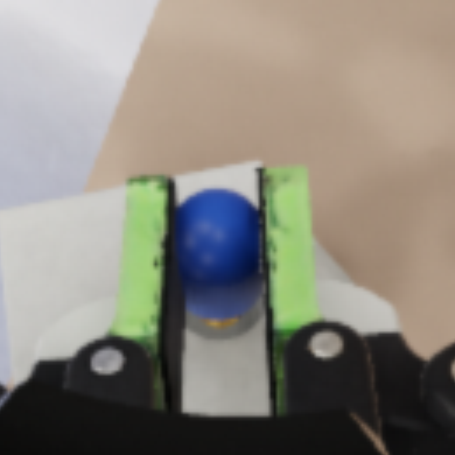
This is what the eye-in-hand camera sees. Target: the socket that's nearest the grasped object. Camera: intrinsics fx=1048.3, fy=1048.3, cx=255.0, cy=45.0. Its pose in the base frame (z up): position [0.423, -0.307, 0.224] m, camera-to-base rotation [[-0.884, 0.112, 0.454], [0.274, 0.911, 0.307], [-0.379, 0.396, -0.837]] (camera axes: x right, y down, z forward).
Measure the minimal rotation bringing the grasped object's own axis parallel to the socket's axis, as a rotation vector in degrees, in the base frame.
[1, -1, 0]
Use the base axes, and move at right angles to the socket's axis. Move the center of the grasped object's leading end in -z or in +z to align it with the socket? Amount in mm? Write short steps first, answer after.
Move right ≈ -0.1 mm, along [-0.87, 0.29, -0.41]
Move away from the camera ≈ 3.4 mm, along [0.17, -0.59, -0.79]
z: -0.1 × -0.41 + 3.4 × -0.79 = -2.6 mm
=> 2.6 mm -z
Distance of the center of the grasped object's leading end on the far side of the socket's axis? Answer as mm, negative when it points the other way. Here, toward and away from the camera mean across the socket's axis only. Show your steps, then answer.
Leading end at (220, 305), socket at (219, 292)
Gap along the axis ≈ 1.5 mm
Pushed straight in, it lands at (220, 308)
Its miss has a component of 16.2 px towards the camera
Scale that way ≈ 4.75 px/mm
Offset = 16.2 / 4.75 = 3.4 mm
=> -3.4
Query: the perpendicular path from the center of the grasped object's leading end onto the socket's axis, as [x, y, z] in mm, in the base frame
[0.7, -2.1, -2.6]
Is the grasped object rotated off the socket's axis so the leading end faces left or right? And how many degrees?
1° right
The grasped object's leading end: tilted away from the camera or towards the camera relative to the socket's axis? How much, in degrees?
1° away
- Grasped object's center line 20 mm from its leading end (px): (218, 270)
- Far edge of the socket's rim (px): (219, 246)
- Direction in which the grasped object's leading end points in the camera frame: [-0.01, 0.54, 0.84]
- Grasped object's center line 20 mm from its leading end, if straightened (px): (220, 268)
